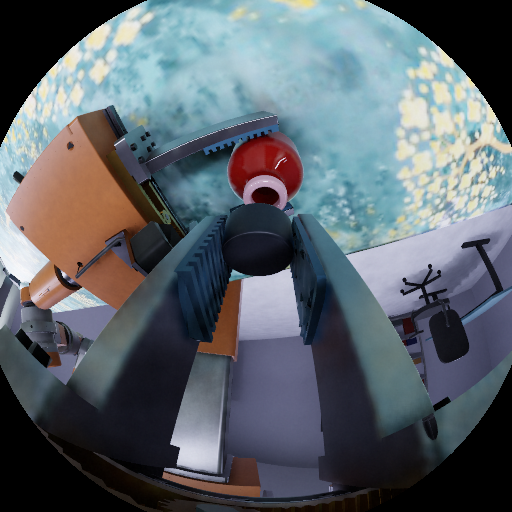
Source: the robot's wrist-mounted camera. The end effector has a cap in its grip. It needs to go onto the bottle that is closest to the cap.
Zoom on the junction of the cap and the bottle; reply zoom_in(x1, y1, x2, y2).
zoom_in(160, 140, 320, 300)
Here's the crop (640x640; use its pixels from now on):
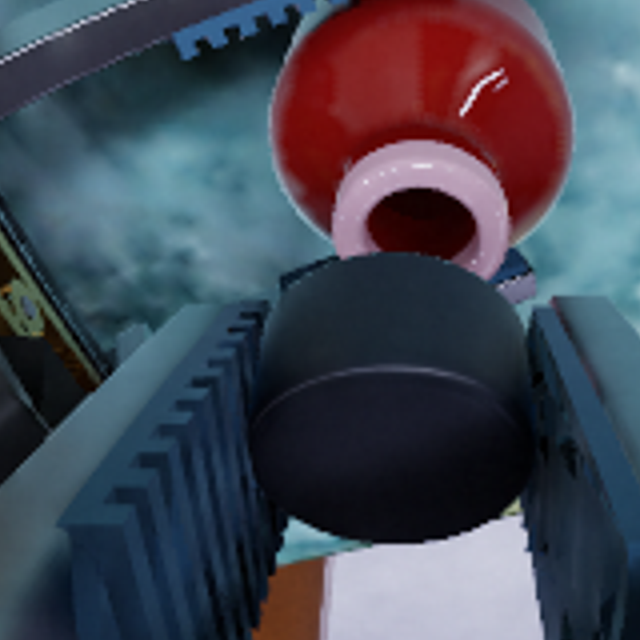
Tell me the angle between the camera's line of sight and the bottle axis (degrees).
36°
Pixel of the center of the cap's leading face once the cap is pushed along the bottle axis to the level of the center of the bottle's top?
[401, 219]
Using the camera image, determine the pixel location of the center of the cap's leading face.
[394, 358]
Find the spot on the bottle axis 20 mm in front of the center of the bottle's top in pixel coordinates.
[418, 355]
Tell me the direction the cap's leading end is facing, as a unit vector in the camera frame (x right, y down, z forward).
[0.04, -0.78, 0.62]
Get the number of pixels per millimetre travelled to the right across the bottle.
8.2
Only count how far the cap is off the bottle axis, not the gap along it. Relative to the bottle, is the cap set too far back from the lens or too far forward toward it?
Too far forward toward the lens, 3.0 mm.
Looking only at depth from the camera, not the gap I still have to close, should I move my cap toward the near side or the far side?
Toward the far side.
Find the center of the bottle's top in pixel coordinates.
[419, 240]
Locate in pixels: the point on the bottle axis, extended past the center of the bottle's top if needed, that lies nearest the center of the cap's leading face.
[417, 380]
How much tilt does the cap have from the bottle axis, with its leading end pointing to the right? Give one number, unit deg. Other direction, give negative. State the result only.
0
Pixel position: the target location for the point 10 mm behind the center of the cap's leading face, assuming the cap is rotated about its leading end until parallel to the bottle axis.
[390, 438]
